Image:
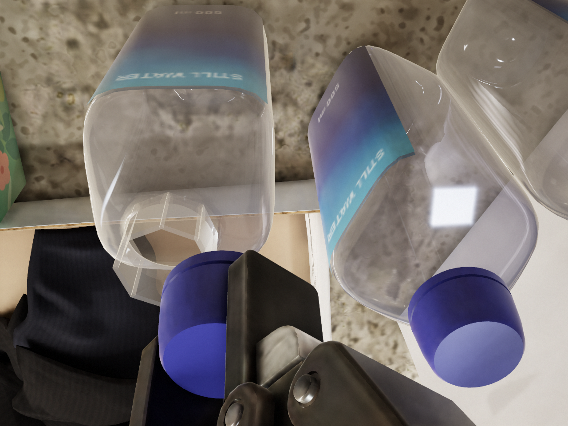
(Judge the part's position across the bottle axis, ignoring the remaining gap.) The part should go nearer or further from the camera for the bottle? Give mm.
Nearer, 0.8 mm.
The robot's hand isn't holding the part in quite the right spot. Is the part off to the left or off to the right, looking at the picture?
It's off to the right.
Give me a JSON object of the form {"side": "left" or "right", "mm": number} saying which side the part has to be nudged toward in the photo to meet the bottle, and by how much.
{"side": "left", "mm": 16.3}
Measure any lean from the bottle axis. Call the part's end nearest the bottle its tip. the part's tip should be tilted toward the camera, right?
no
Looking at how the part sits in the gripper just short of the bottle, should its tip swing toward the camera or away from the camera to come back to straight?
Its tip should swing 7° away from the camera.
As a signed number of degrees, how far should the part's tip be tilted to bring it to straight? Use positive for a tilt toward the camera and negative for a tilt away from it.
-7°
